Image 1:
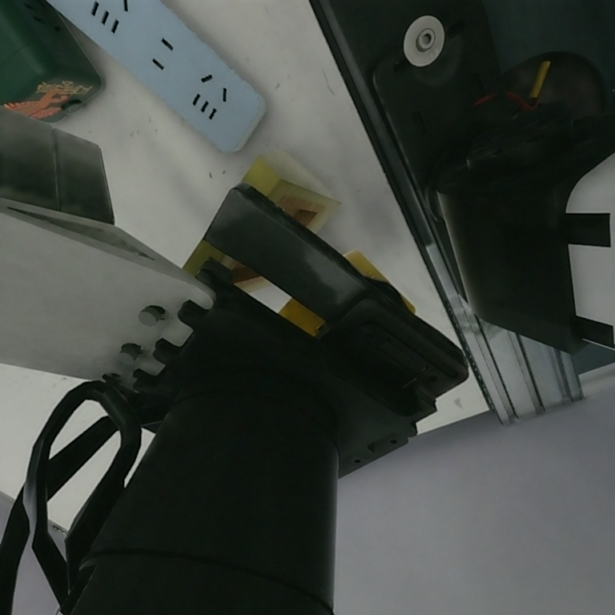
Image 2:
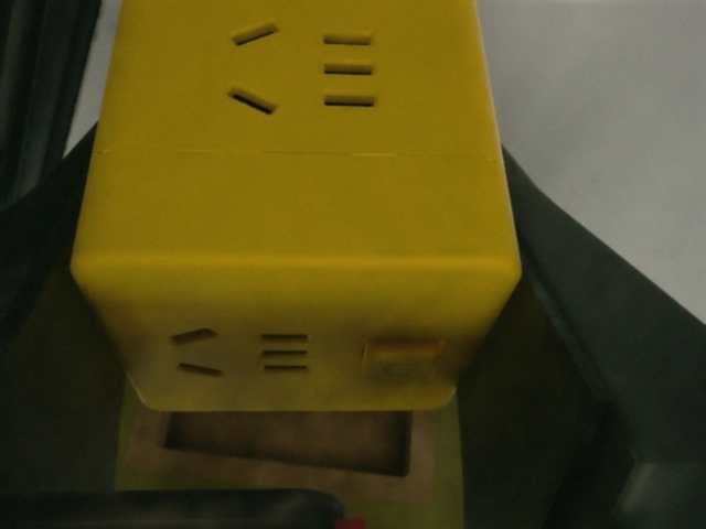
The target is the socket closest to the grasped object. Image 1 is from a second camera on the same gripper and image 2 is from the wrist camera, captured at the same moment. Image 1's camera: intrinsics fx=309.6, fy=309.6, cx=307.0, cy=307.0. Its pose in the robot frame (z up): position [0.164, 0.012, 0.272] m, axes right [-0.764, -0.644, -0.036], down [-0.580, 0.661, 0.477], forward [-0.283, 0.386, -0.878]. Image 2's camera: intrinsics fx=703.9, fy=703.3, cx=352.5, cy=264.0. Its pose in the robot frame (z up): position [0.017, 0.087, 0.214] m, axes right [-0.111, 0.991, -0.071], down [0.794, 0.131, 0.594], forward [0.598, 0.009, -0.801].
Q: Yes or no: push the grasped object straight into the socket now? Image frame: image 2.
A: No. Turn the grasped object 7° clockwise, as seen from its back end. Then slide it straight in.

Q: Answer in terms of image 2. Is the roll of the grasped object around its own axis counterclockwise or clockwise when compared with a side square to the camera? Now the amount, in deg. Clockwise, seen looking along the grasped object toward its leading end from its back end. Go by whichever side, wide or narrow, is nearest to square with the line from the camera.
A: counterclockwise, 1°

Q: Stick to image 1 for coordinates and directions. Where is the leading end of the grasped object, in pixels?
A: (310, 287)

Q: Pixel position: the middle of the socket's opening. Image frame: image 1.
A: (271, 247)

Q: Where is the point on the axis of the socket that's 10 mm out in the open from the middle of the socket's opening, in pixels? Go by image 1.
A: (282, 258)

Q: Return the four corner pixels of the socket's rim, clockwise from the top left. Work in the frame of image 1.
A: (281, 205), (318, 212), (265, 275), (217, 287)

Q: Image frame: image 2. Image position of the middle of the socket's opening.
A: (298, 347)

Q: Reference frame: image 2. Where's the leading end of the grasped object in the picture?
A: (299, 284)

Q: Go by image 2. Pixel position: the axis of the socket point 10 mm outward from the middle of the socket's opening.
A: (299, 331)

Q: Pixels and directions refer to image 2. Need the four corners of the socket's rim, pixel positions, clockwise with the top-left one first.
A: (205, 236), (421, 263), (408, 477), (153, 446)

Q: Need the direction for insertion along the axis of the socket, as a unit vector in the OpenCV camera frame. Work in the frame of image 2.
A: [-0.07, 0.50, 0.86]

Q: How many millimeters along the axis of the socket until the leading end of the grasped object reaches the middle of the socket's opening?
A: 35.8 mm

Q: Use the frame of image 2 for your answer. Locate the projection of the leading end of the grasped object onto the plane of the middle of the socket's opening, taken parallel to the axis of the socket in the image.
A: (298, 348)

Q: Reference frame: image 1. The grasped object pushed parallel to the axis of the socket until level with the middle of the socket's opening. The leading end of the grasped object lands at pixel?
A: (271, 247)

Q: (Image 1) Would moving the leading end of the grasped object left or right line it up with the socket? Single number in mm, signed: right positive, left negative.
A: 0.0

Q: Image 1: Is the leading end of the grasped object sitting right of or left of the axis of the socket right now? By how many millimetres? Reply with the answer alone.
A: 0.0 mm
